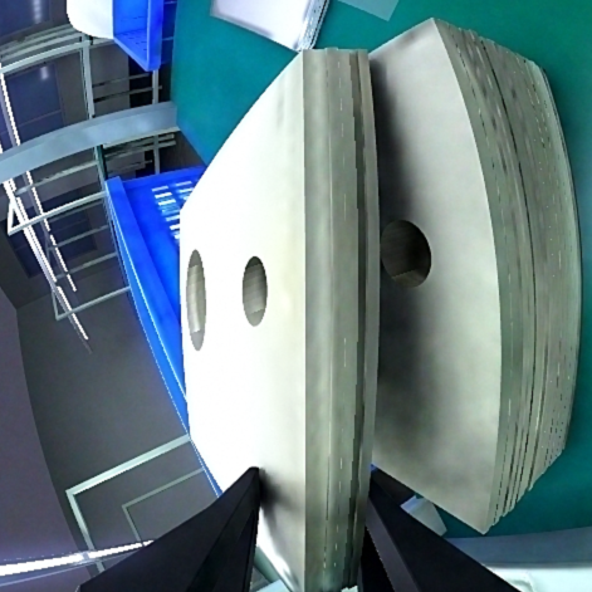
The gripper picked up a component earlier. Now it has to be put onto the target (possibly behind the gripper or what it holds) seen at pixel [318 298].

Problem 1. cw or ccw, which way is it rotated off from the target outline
ccw
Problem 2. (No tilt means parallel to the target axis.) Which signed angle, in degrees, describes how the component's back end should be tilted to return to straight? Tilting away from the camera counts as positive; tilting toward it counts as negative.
+1.9°
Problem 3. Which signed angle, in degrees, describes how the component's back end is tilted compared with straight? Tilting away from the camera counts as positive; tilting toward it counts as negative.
-1.9°
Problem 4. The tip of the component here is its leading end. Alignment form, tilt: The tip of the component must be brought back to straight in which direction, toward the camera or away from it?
The tip must be brought back 1.9° toward the camera.
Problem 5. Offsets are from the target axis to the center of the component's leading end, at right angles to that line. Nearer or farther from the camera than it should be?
farther
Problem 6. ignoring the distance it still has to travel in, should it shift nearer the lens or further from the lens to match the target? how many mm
nearer the lens, 18.0 mm
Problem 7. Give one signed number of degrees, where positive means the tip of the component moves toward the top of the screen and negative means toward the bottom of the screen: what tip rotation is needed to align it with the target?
15.9
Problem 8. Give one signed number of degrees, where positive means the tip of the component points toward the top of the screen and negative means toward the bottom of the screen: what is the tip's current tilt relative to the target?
-15.9
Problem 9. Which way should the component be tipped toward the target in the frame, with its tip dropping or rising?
rising
